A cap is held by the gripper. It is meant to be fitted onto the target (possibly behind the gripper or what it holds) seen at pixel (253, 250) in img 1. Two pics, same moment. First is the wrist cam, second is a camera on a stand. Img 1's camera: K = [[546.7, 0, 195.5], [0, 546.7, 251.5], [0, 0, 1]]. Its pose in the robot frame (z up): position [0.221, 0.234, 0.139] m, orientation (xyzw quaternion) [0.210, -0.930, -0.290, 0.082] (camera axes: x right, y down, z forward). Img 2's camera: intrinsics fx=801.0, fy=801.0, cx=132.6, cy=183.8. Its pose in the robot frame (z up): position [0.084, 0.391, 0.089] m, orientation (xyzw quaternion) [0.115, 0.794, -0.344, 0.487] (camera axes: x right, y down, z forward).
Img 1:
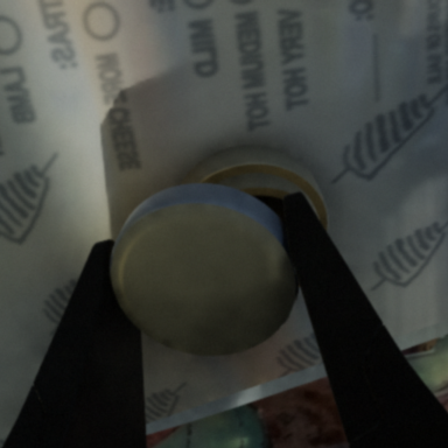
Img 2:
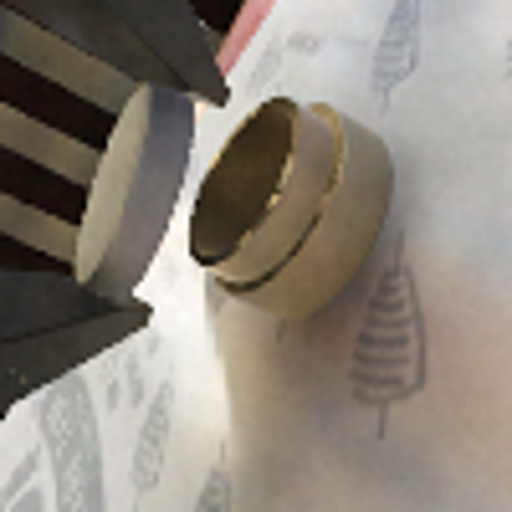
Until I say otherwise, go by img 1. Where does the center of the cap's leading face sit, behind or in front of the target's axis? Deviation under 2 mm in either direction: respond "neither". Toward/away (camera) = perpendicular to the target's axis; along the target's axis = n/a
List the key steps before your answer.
Img 1: leading end at [206, 264], target at [253, 250]
Img 2: leading end at [152, 197], target at [239, 180]
Let g be the gap along the axis, d the offset away from img 1's camera, and s the offset to the right in img 1
s ≈ -11.1 mm
In img 1 it looks 1.0 mm out along the axis: 0.58 g + 0.81 d + 0.06 s = 1.0
In img 2 it looks 12.4 mm out along the axis: 0.92 g - 0.39 d - 0.05 s = 12.4
Solving: g = 10.5 mm, d = -5.5 mm
Answer: In front
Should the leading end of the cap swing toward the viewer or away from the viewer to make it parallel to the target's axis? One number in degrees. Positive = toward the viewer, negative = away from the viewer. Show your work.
Leading end at [206, 264]
10 mm back along its center line: [200, 291]
If it were straight, that would be at [208, 293]
The difference has a component of 2.8 px toward the viewer
At about 3.85 px/mm, that's 2.8 / 3.85 = 0.7 mm
Its back end leans asin(0.7 / 10) = 4° that way, so its leading end points away from the viewer
Answer: 4
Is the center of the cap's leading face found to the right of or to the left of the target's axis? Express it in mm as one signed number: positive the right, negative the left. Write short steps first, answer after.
Leading end at [206, 264], target at [253, 250]
Gap along the axis ≈ 10.5 mm
Pushed straight on, it lands at [204, 237]
Its miss has a component of 47.2 px to the left
Scale that way ≈ 4.26 px/mm
Offset = 47.2 / 4.26 = 11.1 mm
Answer: -11.1
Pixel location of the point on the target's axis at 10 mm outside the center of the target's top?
[259, 275]
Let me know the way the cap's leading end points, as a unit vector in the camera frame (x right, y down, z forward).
[0.14, -0.53, 0.84]
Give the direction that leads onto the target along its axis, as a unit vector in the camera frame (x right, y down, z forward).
[-0.03, -0.57, 0.82]
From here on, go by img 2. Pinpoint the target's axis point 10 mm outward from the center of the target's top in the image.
[192, 155]
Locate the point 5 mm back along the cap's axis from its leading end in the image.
[127, 188]
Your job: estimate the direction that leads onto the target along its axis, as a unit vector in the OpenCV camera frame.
[0.85, 0.43, 0.29]
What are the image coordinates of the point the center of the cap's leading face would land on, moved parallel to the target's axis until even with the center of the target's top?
[200, 221]
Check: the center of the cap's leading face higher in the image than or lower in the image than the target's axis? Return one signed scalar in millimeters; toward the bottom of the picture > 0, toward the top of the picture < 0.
10.0
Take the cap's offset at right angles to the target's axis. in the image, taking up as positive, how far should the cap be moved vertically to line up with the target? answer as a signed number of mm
+10.0 mm
